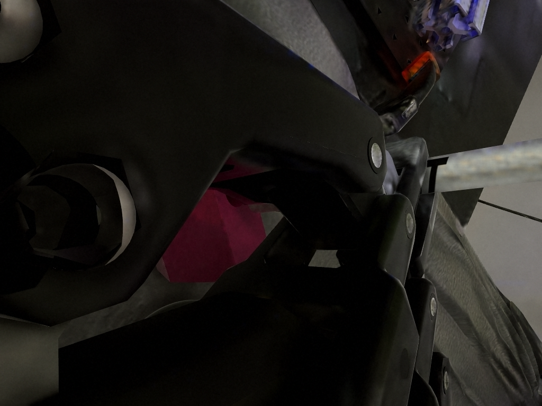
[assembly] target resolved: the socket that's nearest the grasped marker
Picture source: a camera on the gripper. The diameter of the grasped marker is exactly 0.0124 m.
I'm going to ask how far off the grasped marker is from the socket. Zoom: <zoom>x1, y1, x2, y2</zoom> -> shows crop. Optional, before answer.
<zoom>190, 160, 290, 260</zoom>
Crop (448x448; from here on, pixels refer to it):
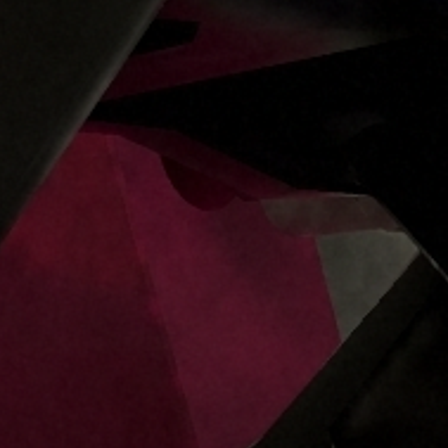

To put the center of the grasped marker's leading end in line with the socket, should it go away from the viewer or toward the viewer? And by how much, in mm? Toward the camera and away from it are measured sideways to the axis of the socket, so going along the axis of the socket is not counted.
0.9 mm toward

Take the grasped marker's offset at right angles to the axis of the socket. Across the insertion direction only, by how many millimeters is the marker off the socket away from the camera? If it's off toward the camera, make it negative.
+0.9 mm

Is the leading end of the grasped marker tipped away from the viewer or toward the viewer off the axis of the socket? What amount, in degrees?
5.4° away

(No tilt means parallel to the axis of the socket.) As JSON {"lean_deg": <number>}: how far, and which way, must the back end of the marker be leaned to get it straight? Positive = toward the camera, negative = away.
{"lean_deg": -5.4}
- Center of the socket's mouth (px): (202, 139)
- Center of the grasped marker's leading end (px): (236, 186)
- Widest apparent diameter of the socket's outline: 143 px
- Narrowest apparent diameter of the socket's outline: 87 px
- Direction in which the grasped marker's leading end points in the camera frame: [-0.80, 0.10, 0.60]
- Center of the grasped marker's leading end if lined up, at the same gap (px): (221, 136)
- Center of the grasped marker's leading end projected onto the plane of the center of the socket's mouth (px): (217, 189)
